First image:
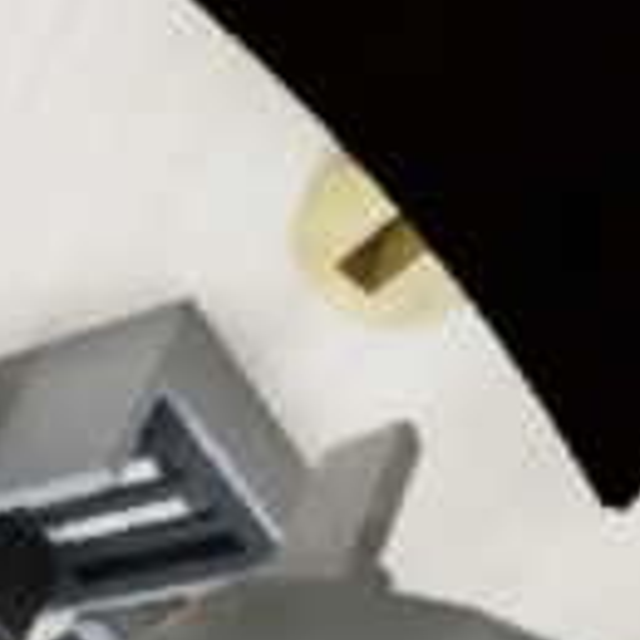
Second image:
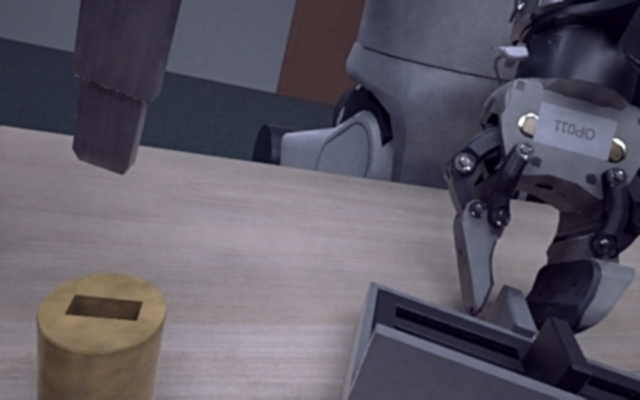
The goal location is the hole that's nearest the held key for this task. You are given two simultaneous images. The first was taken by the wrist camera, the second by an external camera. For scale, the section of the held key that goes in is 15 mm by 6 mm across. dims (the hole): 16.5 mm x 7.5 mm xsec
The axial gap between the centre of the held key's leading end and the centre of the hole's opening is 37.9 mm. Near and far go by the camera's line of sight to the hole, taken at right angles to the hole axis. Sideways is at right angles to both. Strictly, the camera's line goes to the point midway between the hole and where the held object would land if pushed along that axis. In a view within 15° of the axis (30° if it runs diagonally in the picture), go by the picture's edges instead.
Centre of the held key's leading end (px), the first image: [379, 432]
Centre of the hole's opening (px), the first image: [389, 250]
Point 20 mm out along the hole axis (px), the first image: [371, 337]
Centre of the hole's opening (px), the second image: [105, 307]
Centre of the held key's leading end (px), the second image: [102, 166]
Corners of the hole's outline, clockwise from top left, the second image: [74, 294], [143, 301], [137, 321], [64, 314]
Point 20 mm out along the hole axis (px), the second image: [110, 241]
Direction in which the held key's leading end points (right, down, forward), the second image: [-0.39, 0.79, 0.48]
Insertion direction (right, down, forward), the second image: [-0.26, 0.88, 0.41]
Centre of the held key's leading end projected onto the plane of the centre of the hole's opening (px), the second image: [94, 302]
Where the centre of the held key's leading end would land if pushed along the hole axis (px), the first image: [412, 246]
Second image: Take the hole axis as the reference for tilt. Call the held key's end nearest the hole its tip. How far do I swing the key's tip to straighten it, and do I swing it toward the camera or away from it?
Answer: 9°, toward the camera
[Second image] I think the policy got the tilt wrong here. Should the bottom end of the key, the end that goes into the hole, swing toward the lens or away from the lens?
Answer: toward
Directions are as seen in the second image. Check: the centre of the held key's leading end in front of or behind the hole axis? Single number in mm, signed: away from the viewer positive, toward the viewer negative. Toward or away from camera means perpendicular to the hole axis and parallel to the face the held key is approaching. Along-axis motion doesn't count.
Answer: +2.4
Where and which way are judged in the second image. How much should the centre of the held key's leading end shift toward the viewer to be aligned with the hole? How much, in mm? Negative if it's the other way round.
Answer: +2.4
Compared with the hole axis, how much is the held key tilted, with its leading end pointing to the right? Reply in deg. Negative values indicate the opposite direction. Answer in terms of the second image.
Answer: -5
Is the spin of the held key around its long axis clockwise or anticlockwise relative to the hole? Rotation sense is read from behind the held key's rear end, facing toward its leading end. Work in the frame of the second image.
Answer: Clockwise
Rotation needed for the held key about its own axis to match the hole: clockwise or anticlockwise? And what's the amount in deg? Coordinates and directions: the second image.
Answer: 8° anticlockwise
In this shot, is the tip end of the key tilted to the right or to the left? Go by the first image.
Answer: It's tilted to the right.
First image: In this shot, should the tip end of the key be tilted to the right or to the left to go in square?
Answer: It should be tilted to the left.
